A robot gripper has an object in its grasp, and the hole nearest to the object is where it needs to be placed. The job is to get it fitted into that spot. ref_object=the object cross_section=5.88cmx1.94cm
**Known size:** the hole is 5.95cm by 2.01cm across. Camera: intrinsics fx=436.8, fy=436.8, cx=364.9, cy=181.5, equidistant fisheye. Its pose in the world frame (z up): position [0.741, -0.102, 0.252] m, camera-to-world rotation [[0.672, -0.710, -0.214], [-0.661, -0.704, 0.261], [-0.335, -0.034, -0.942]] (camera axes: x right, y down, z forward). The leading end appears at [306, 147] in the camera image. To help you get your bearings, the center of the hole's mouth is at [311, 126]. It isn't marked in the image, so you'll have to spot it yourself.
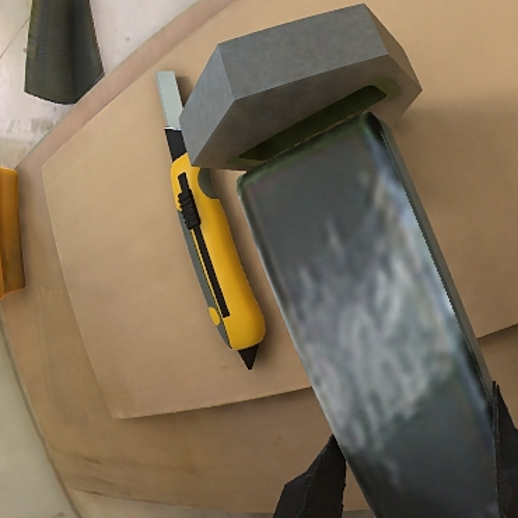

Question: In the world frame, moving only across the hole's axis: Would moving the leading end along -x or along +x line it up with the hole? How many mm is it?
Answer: +x, 2.1 mm
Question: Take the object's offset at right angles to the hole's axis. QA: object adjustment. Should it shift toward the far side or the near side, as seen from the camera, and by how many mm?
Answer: Far side, 4.1 mm
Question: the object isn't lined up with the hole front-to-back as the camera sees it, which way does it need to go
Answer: back, away from the camera
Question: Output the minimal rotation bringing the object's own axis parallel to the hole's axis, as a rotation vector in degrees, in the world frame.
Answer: [0, 0, 0]
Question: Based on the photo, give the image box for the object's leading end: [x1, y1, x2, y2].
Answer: [233, 107, 382, 179]
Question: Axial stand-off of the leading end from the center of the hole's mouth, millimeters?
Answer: 8.3 mm
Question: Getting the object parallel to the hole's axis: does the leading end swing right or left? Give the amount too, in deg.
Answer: 0°
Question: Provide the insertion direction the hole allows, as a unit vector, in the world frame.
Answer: [0.37, 0.93, 0.00]
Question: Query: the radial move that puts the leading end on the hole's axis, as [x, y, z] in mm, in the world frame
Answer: [2.1, -0.8, -5.3]
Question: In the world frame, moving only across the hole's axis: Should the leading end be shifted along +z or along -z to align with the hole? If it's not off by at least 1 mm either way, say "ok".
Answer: -z
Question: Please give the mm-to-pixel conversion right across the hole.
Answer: 2.7
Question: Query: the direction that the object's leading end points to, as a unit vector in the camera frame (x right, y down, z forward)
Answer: [-0.37, -0.92, 0.16]
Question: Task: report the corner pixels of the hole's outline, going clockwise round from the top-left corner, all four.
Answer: [235, 157], [371, 83], [388, 96], [263, 161]
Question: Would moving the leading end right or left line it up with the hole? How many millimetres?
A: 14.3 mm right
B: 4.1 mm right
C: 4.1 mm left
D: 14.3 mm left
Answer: B
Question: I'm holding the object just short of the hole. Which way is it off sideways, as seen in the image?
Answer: Left.
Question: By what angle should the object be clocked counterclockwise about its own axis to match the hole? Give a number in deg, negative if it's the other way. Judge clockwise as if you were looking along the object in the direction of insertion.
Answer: 2
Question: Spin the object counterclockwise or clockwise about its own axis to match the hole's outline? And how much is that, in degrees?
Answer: Counterclockwise, 2°
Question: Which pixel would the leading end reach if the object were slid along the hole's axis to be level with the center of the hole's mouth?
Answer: [299, 126]
